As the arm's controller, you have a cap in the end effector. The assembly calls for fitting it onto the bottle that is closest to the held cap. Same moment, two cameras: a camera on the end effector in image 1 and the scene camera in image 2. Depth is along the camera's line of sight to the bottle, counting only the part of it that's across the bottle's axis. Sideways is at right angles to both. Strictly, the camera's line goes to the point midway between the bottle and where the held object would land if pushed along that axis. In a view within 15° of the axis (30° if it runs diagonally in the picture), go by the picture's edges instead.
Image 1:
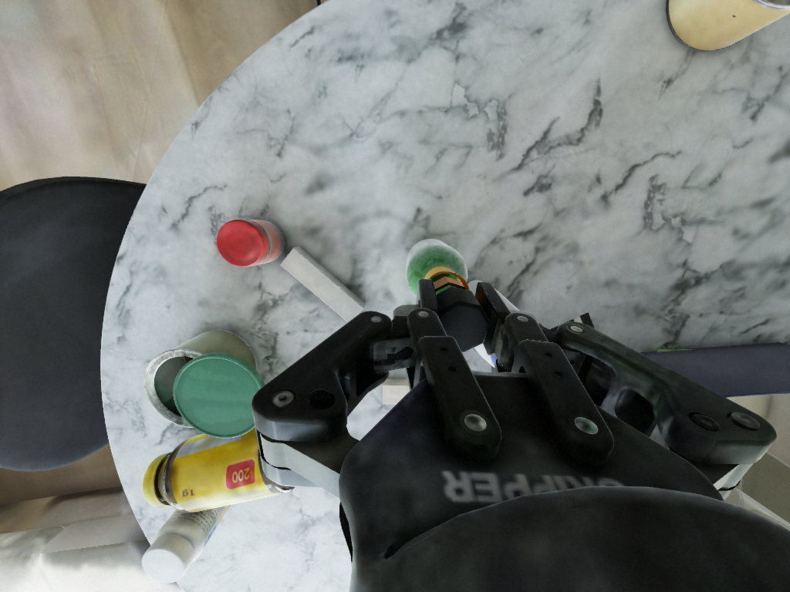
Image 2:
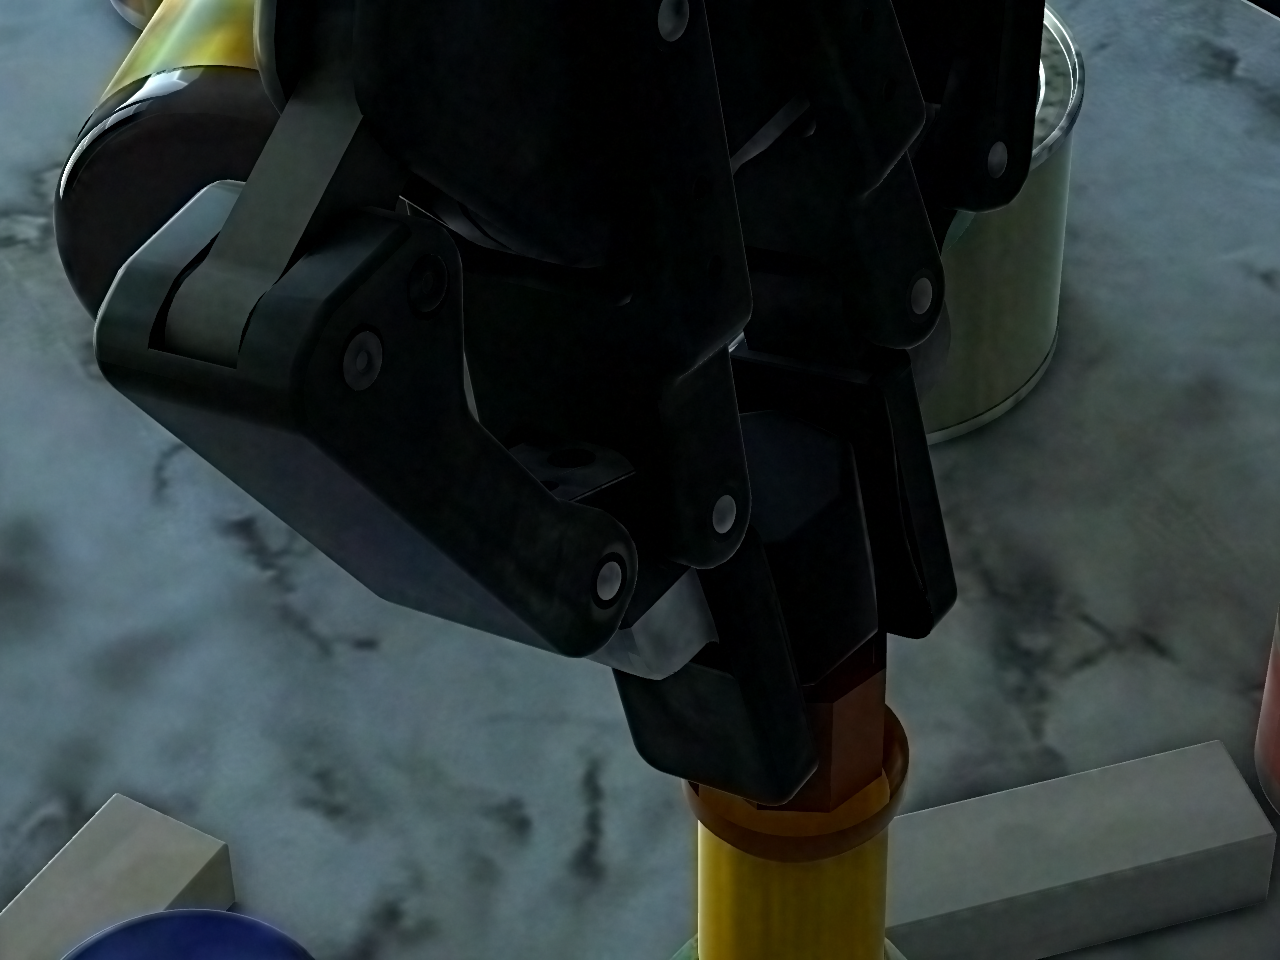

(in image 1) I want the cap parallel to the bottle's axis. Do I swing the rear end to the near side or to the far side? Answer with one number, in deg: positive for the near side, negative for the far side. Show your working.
If it were straight, the cap would be seen about 17° from end-on
It's seen about 26° from end-on
Its rear end leans 26 - 17 = 9° to the far side, so its leading end points to the near side
Final answer: +9
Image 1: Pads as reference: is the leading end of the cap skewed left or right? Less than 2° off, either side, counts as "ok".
ok
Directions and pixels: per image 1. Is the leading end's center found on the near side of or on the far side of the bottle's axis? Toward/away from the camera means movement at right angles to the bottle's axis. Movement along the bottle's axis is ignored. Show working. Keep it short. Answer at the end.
Image 1: leading end at (453, 309), bottle at (450, 302)
Image 2: leading end at (768, 621), bottle at (797, 638)
Let g be the gap along the axis, d the offset away from image 1's camera, and s the offset to the right in image 1
s ≈ -0.2 mm
In image 1 it looks 3.8 mm out along the axis: 0.28 g + 0.96 d = 3.8
In image 2 it looks 1.9 mm out along the axis: 0.71 g + 0.02 d - 0.7 s = 1.9
Solving: g = 2.4 mm, d = 3.3 mm
Final answer: Far side
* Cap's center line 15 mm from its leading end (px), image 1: (458, 322)
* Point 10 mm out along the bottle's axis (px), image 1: (452, 307)
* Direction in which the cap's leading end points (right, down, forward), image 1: [-0.01, -0.37, 0.93]
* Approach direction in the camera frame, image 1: [0.05, -0.23, 0.97]
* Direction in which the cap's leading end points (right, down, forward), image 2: [0.17, 0.75, 0.64]
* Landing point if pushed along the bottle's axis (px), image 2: (768, 635)
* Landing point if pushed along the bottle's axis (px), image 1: (452, 308)
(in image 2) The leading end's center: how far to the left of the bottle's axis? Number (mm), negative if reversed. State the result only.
+3.3
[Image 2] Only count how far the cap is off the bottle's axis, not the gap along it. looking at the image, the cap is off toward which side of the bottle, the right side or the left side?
the left side
